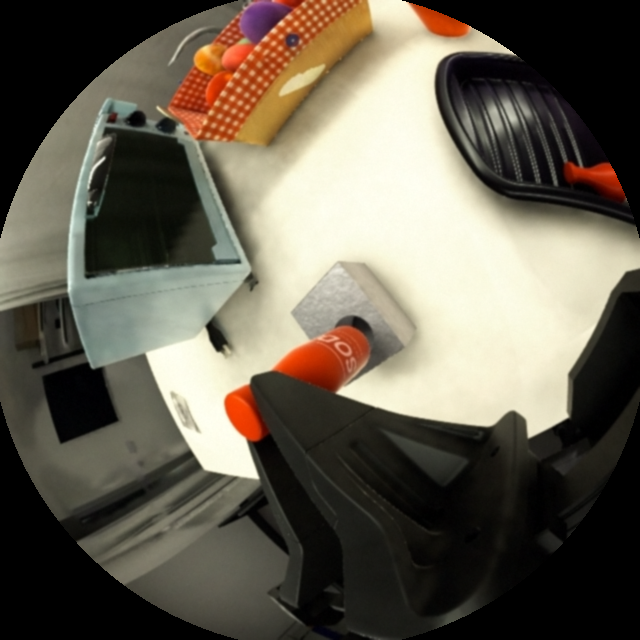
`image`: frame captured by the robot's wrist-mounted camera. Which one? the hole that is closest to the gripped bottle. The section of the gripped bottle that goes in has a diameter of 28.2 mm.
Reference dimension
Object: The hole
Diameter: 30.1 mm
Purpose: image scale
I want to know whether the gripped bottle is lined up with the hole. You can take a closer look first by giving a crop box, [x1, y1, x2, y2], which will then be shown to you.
[150, 220, 410, 480]
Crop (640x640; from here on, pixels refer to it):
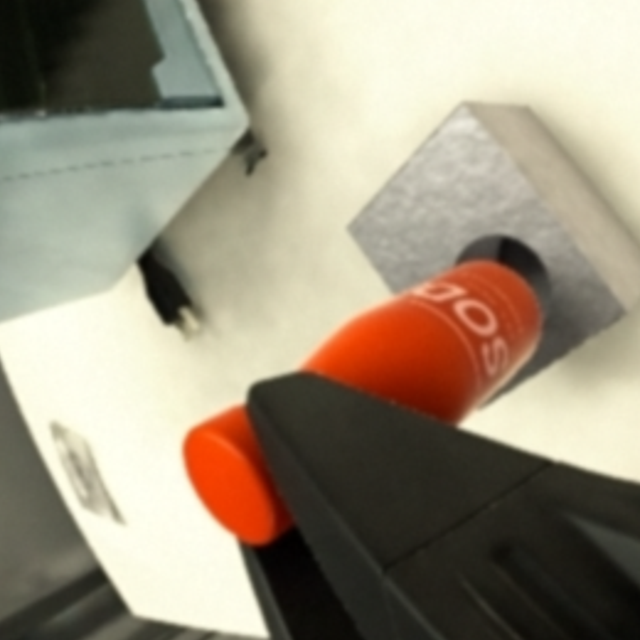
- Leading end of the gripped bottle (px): (489, 316)
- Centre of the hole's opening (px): (499, 288)
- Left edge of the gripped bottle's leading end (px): (440, 306)
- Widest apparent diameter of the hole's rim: 108 px
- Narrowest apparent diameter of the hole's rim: 95 px
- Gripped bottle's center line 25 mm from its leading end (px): (437, 353)
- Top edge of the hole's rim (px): (501, 234)
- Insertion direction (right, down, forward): [0.53, -0.20, 0.83]
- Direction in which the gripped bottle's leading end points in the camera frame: [0.53, -0.20, 0.82]
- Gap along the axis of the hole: 20.3 mm
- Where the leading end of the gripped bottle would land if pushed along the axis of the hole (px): (521, 293)
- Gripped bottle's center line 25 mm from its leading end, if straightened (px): (438, 353)

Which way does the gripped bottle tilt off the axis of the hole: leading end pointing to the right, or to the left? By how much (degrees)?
0°

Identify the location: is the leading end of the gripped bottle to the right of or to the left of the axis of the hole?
Right

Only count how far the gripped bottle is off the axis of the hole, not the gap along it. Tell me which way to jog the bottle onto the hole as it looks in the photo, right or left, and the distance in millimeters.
Left, 6.4 millimeters

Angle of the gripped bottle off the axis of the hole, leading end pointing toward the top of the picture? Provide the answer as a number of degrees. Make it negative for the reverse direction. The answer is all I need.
0
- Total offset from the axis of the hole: 6.4 mm
